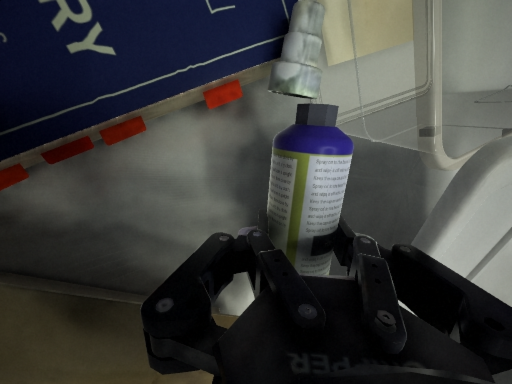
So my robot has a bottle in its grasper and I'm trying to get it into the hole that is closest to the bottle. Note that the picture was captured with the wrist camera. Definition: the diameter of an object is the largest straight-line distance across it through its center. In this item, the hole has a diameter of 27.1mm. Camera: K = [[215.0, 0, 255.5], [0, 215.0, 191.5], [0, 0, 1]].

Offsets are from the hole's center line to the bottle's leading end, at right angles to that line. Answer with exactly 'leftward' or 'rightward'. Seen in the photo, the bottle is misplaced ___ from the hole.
rightward
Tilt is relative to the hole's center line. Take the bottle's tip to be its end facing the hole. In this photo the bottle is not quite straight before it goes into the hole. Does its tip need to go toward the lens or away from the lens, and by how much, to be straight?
Toward the lens, 3.6°
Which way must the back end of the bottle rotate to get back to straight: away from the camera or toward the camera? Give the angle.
Away from the camera, 3.6°
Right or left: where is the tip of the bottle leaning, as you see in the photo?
left
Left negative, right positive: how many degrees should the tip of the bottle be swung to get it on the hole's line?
6.0°
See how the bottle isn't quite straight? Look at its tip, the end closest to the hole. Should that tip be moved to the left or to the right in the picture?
Right
